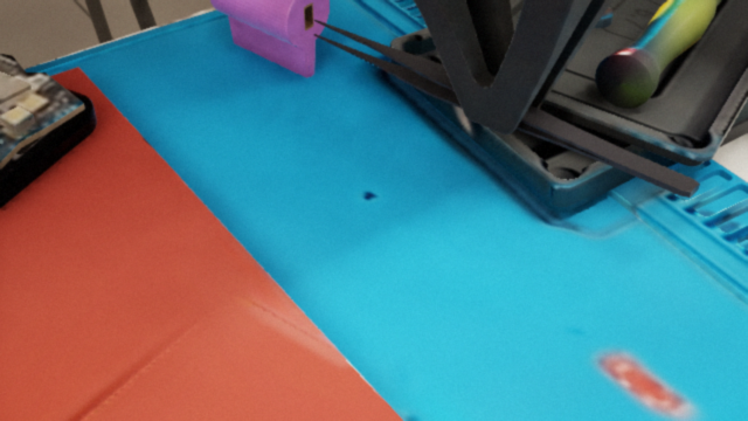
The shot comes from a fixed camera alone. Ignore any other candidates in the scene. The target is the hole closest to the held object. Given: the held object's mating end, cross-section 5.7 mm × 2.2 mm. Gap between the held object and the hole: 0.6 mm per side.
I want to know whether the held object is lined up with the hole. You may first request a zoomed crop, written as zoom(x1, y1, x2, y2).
zoom(270, 0, 390, 120)
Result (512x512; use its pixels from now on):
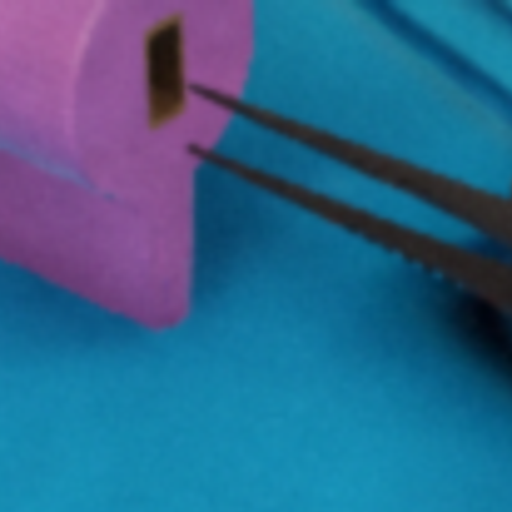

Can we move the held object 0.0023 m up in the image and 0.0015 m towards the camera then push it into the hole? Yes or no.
No. Twist the held object 7.6 degrees counterclockwise, as seen from its tail end. Then make that move, and push it straight in.

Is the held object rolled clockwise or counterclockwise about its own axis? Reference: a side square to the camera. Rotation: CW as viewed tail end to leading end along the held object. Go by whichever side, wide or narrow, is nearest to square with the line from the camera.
counterclockwise
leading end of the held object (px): (189, 117)
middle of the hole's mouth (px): (165, 71)
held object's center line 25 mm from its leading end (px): (457, 229)
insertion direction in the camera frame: [-0.78, -0.42, 0.47]
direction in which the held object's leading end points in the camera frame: [-0.77, -0.41, 0.49]
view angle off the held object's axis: 52.9 degrees
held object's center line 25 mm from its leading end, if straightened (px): (459, 235)
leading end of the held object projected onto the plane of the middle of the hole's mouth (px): (164, 105)
